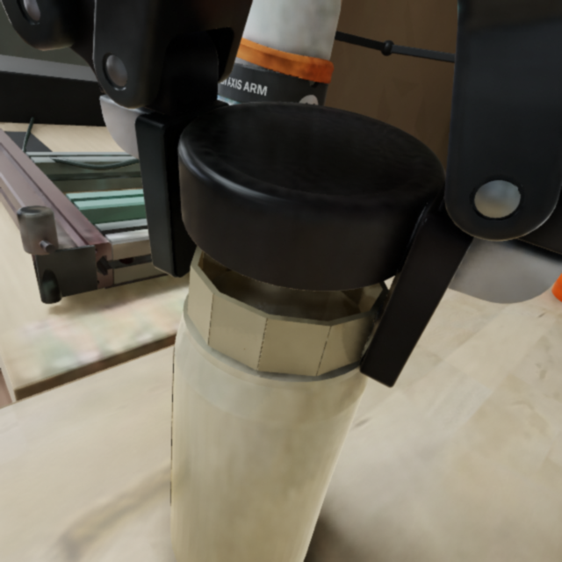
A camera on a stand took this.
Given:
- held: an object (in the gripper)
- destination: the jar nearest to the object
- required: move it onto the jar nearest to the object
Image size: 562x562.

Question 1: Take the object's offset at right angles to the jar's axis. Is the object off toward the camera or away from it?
away
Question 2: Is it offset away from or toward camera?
Away
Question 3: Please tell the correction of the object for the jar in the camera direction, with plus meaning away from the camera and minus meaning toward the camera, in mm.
-2.1 mm
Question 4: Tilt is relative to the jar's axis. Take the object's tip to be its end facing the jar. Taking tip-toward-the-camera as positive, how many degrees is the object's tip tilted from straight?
-11 degrees
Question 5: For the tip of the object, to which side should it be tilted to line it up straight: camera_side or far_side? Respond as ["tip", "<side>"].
["tip", "camera_side"]
